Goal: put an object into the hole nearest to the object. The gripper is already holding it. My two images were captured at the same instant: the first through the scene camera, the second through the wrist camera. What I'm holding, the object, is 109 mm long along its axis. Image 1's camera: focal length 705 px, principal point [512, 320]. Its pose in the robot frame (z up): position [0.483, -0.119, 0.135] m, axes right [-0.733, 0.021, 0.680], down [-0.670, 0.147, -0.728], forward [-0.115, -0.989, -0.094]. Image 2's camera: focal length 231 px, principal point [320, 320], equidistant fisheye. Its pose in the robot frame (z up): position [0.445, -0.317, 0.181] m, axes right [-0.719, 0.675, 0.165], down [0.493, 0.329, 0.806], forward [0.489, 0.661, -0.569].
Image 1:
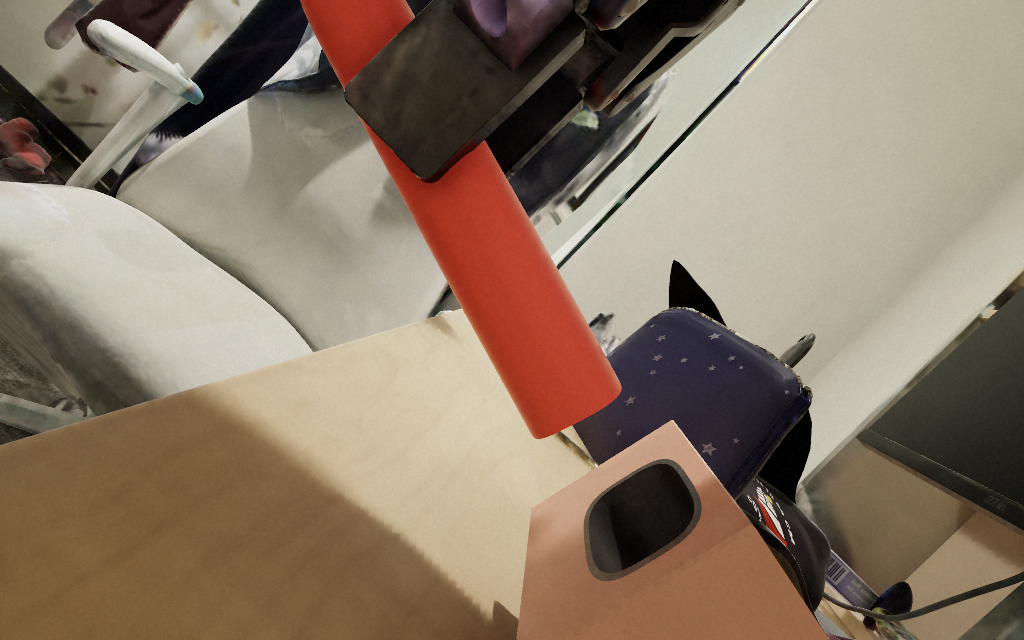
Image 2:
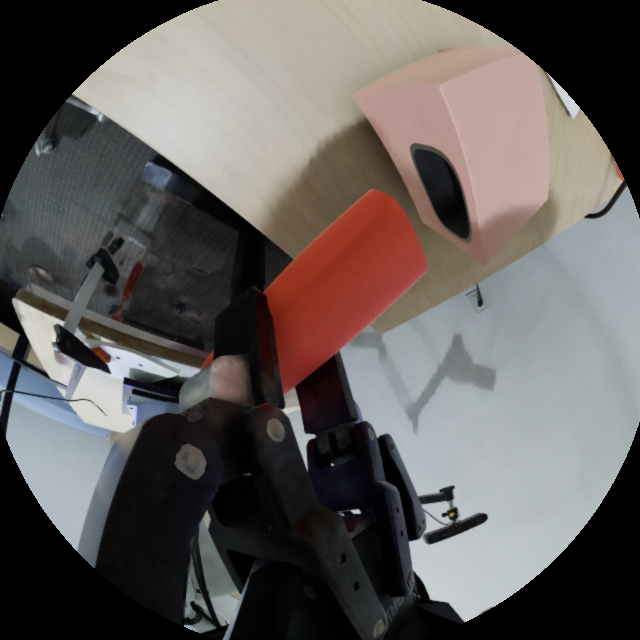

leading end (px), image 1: [576, 404]
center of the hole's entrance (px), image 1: [636, 511]
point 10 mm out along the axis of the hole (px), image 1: [609, 470]
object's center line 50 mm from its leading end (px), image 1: [457, 187]
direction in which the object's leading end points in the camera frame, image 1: [0.48, 0.88, 0.00]
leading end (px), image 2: [402, 233]
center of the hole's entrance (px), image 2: [444, 197]
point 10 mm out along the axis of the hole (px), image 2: [427, 211]
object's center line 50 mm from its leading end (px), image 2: [302, 326]
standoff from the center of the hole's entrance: 25 mm
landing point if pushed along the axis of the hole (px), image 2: [446, 196]
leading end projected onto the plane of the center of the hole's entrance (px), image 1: [643, 504]

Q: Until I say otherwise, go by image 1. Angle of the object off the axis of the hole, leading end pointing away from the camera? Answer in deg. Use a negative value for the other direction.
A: -1

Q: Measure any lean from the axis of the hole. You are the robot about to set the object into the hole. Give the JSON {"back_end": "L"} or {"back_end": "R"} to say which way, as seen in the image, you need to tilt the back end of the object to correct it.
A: {"back_end": "L"}

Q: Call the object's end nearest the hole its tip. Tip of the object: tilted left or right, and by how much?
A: Left by 5°

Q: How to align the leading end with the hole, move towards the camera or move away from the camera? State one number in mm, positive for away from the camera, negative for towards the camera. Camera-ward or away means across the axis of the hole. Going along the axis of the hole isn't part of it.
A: -1

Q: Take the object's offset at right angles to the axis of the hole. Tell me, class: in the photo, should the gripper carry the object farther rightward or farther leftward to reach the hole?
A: It should carry it farther leftward.

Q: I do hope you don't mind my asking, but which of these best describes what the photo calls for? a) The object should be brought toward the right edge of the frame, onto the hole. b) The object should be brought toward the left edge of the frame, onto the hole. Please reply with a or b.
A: b
